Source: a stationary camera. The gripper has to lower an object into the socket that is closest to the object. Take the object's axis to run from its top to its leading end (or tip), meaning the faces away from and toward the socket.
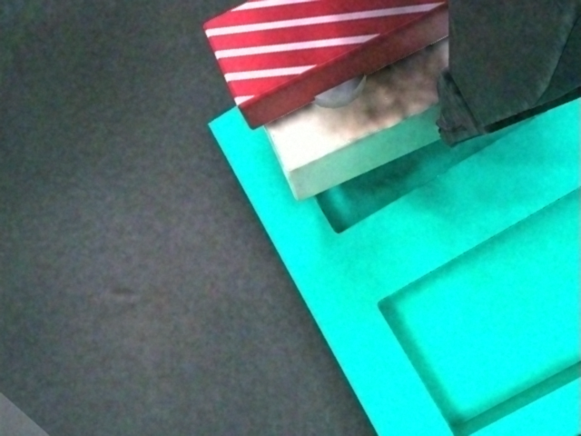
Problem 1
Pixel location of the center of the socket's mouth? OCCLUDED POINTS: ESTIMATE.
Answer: (416, 108)
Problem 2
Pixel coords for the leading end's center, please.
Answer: (400, 87)
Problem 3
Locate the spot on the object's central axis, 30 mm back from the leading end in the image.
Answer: (402, 5)
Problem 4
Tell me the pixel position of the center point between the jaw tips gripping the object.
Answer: (412, 63)
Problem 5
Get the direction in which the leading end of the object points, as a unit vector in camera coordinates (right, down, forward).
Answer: [0.20, 0.28, 0.94]
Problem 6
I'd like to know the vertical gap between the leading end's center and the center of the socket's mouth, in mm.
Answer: 12.0 mm
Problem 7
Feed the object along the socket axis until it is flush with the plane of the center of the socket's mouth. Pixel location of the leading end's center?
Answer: (400, 105)
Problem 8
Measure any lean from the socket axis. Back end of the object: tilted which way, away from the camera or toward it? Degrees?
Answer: Away from the camera, 7°
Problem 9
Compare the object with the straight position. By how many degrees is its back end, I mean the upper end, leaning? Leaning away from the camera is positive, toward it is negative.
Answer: +7°
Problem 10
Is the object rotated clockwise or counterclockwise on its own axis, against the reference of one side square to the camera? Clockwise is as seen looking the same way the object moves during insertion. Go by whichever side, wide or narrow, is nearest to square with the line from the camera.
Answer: counterclockwise
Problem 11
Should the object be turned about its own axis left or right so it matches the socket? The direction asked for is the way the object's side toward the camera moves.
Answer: right
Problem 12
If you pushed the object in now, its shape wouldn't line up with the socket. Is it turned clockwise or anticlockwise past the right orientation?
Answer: It's turned clockwise past it.
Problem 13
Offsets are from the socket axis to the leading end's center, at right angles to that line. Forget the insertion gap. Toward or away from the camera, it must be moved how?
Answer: Toward the camera
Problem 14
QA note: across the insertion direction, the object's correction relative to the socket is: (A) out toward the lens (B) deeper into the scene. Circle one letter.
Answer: A
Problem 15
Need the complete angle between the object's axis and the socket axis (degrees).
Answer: 7°
